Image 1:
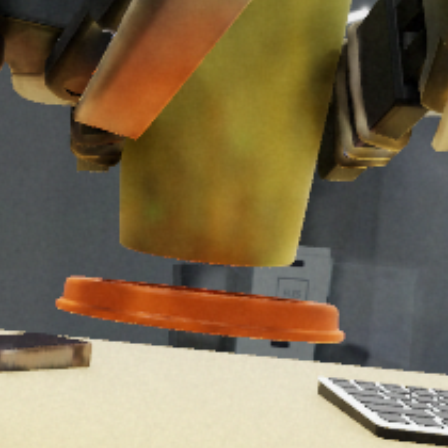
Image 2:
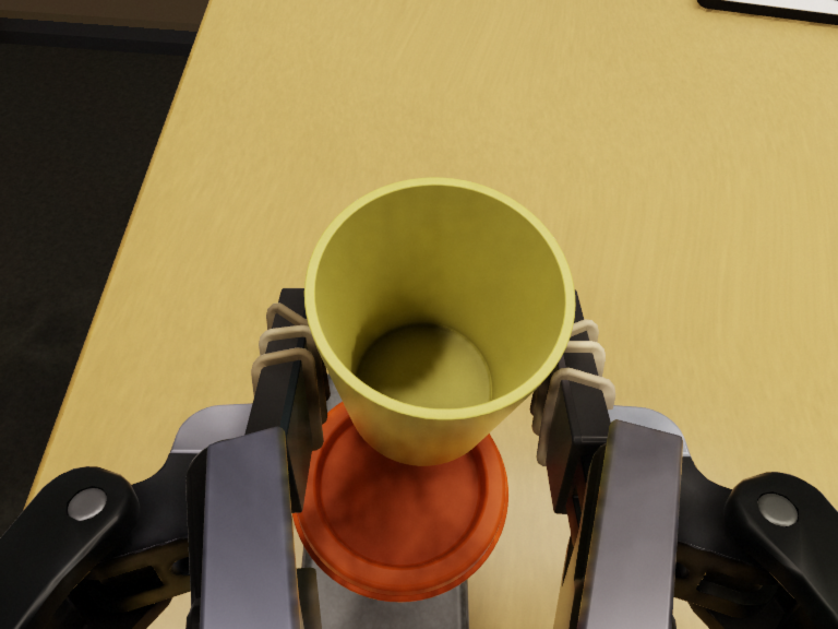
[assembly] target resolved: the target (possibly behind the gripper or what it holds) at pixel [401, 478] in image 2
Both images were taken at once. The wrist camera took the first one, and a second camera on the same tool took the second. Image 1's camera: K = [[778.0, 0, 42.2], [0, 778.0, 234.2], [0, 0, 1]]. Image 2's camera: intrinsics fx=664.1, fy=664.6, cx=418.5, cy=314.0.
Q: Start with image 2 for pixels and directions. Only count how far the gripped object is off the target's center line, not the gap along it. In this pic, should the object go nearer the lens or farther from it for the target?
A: Nearer

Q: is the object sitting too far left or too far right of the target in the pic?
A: too far right

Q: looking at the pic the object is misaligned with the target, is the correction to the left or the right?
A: to the left

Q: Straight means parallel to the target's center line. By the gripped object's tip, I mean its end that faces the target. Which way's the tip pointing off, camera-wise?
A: Away from the camera.

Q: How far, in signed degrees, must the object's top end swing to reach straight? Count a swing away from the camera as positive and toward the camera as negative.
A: +8°
